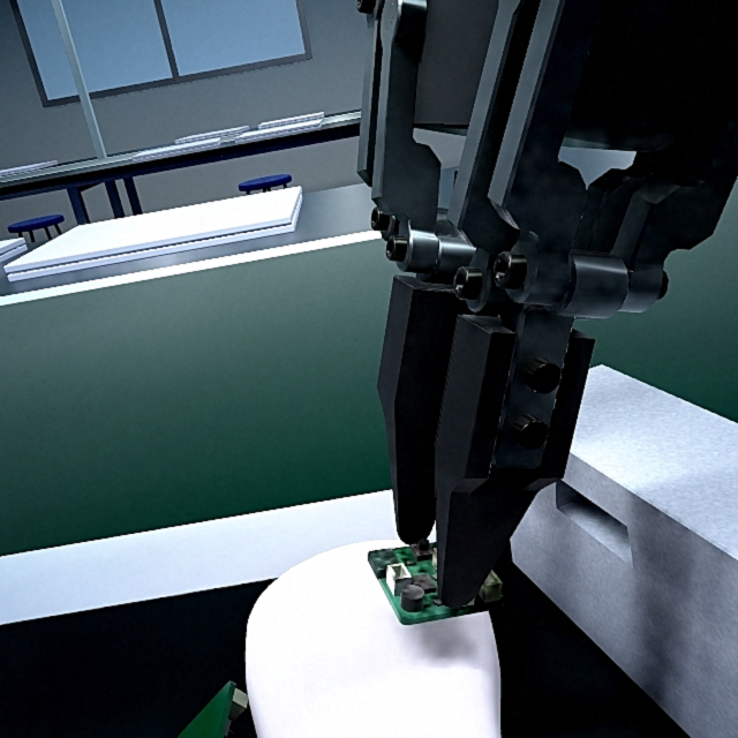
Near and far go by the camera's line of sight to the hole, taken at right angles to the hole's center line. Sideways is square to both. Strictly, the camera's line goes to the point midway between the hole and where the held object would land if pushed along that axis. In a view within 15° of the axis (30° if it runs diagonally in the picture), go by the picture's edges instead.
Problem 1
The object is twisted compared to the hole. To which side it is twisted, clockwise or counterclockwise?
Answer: Clockwise
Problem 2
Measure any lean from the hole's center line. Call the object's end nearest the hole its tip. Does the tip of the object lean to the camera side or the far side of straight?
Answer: It leans to the far side, by 6°.
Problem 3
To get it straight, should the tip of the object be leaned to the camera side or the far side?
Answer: Lean it 6° to the camera side.
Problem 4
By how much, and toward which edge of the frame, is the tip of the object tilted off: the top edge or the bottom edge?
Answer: 11° toward the bottom edge
